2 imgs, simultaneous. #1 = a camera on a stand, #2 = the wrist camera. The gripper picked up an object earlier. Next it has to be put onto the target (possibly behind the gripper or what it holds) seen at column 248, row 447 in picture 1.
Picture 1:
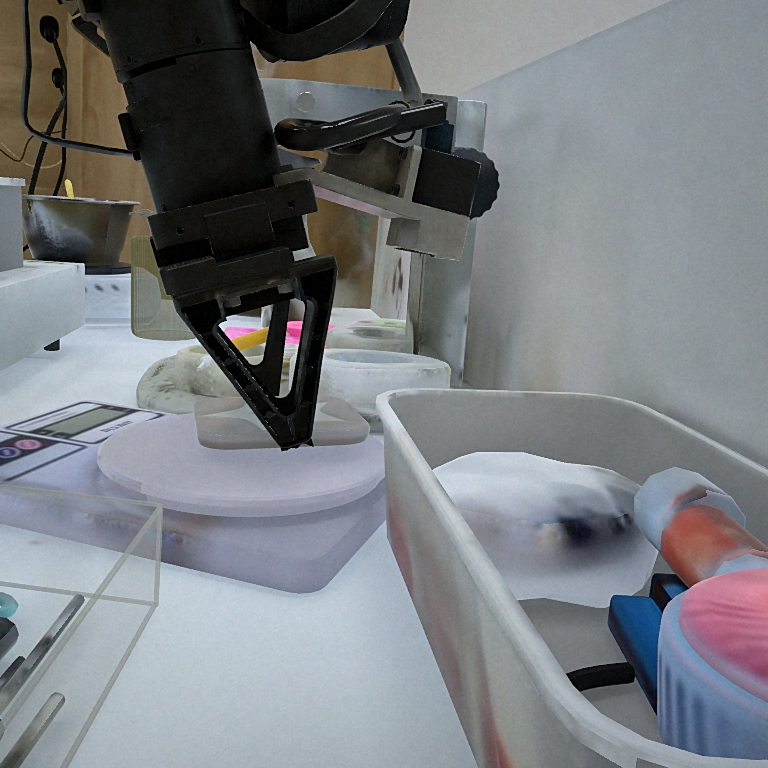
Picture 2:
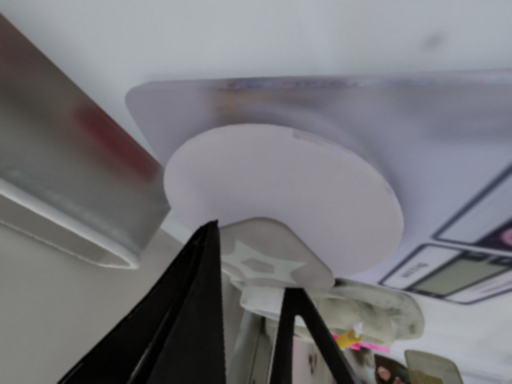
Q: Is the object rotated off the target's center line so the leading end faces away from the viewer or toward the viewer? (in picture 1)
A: Toward
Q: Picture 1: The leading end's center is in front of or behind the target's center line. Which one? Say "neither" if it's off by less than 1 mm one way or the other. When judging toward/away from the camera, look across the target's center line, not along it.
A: Behind
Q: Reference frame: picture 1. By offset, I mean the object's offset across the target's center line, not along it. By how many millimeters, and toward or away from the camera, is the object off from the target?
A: 19 mm away from the camera.
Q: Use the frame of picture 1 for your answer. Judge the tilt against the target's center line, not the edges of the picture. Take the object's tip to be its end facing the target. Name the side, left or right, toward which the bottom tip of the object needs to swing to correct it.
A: left
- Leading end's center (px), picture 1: (277, 426)
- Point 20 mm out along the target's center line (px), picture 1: (250, 402)
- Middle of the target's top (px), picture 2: (264, 233)
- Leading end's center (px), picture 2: (260, 256)
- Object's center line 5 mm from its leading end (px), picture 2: (258, 264)
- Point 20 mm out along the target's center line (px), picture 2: (254, 267)
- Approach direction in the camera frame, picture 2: [0.27, -0.69, 0.67]
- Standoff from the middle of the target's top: 4 mm
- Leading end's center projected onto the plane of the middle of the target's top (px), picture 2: (262, 250)
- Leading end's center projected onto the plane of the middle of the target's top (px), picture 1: (277, 435)
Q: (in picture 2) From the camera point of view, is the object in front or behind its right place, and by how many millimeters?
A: Behind, 23 mm
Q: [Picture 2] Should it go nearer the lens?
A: Yes
